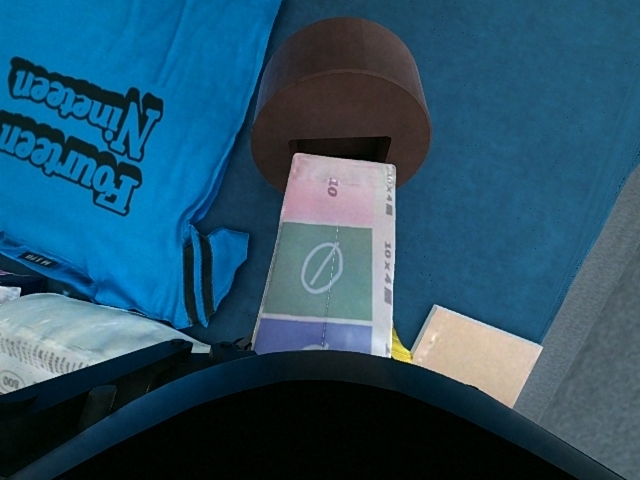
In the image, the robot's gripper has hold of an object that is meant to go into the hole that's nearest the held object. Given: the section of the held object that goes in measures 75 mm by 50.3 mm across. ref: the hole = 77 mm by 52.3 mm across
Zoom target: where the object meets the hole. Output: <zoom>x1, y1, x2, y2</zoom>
<zoom>150, 90, 520, 460</zoom>
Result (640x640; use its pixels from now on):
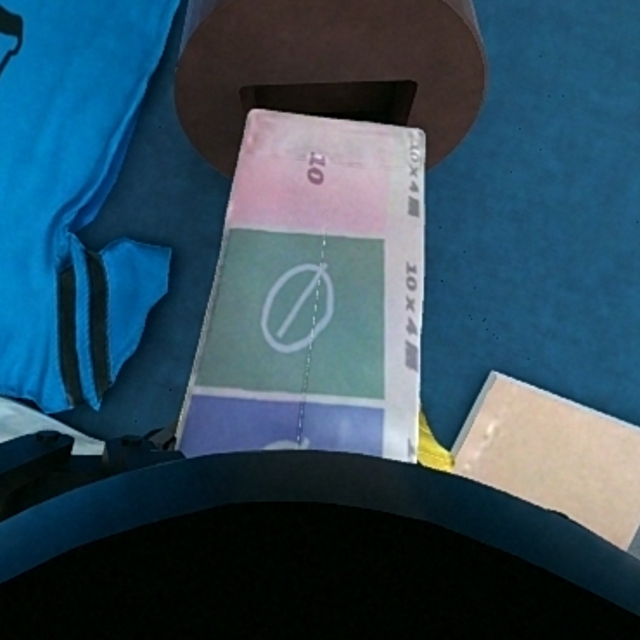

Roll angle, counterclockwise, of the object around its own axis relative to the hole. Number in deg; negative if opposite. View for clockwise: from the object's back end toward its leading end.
-6

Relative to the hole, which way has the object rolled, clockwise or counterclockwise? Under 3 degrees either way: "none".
Clockwise

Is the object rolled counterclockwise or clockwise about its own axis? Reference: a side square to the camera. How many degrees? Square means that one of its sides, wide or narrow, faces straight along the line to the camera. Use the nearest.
3 degrees clockwise

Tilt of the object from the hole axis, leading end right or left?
Right

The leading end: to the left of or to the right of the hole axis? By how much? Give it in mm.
2.0 mm right

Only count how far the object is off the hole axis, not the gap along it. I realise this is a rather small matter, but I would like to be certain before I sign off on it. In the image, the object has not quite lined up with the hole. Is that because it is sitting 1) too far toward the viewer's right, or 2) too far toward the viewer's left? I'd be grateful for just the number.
1

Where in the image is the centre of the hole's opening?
(325, 127)

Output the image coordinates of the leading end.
(330, 151)

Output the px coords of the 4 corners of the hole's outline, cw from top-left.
(235, 86), (420, 79), (396, 159), (255, 162)

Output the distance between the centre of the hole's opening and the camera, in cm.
19.1 cm

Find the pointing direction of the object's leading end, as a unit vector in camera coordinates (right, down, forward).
[0.13, -0.92, 0.36]

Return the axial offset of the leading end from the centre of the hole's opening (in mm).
13.4

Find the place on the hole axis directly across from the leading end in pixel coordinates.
(326, 149)

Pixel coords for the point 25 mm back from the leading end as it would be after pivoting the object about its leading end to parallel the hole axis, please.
(331, 197)

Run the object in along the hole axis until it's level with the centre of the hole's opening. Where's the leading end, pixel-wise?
(329, 128)
